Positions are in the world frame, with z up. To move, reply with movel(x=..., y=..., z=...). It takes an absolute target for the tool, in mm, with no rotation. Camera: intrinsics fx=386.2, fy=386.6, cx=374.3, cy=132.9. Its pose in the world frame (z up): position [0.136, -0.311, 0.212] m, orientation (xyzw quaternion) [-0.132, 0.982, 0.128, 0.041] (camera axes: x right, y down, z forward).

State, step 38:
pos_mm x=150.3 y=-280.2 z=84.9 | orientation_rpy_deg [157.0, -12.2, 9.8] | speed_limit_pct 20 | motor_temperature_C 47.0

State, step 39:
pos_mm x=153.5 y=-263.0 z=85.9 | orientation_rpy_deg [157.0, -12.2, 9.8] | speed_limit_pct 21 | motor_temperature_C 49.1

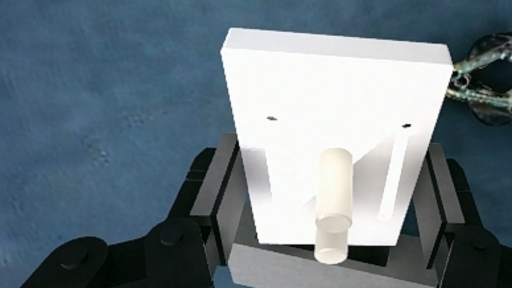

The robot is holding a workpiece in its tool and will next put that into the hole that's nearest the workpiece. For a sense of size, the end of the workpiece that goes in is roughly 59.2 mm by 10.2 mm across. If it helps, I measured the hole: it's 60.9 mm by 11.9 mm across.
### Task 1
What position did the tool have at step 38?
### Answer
x=150.3 y=-280.2 z=84.9
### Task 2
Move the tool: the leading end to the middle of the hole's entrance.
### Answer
movel(x=155.4, y=-257.6, z=83.9)
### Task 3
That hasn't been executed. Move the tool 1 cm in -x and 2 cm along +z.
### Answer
movel(x=143.5, y=-263.0, z=105.9)
